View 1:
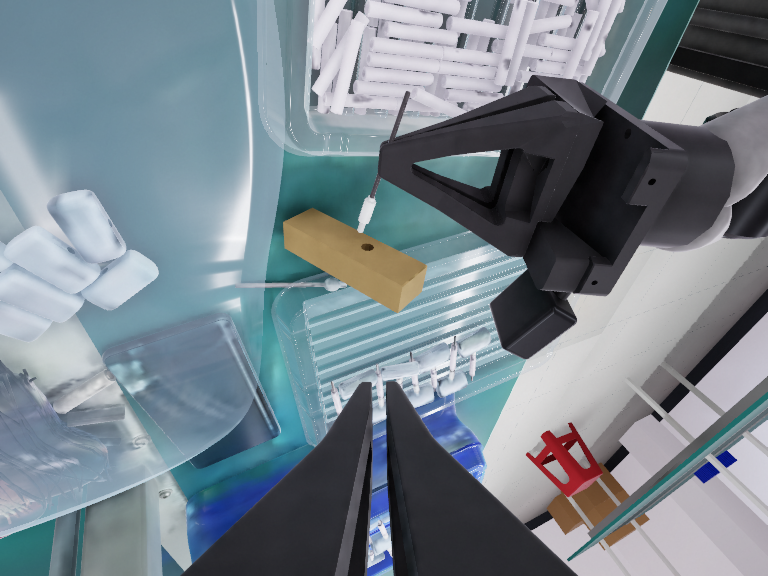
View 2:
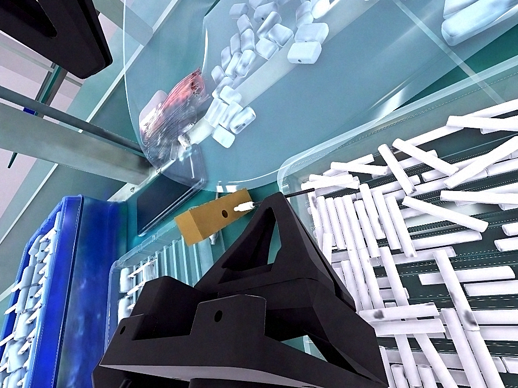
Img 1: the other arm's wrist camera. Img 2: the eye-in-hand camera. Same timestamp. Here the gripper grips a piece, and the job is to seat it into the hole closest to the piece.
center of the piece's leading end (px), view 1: (359, 231)
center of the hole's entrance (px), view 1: (367, 247)
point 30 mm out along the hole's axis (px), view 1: (372, 195)
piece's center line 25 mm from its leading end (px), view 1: (374, 189)
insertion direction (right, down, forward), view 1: [-0.11, 0.76, 0.64]
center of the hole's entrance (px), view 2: (224, 213)
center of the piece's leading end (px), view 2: (234, 209)
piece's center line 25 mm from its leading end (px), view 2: (257, 203)
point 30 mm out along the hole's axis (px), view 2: (253, 200)
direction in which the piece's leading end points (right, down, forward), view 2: [-0.76, 0.22, 0.62]
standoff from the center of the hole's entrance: 7 mm
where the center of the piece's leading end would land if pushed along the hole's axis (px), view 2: (228, 212)
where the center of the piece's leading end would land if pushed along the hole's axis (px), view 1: (359, 242)
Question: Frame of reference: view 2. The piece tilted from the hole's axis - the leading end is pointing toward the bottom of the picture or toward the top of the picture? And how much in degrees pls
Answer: up, 7.5°
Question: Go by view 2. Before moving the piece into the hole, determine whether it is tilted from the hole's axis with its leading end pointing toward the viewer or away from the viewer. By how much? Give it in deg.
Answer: away, 9.8°
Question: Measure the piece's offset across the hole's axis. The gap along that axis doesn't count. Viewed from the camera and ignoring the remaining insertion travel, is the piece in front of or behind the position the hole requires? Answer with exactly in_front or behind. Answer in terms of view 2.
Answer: behind
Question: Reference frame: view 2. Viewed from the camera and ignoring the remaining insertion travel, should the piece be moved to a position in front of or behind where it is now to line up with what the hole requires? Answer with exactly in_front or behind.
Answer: in_front
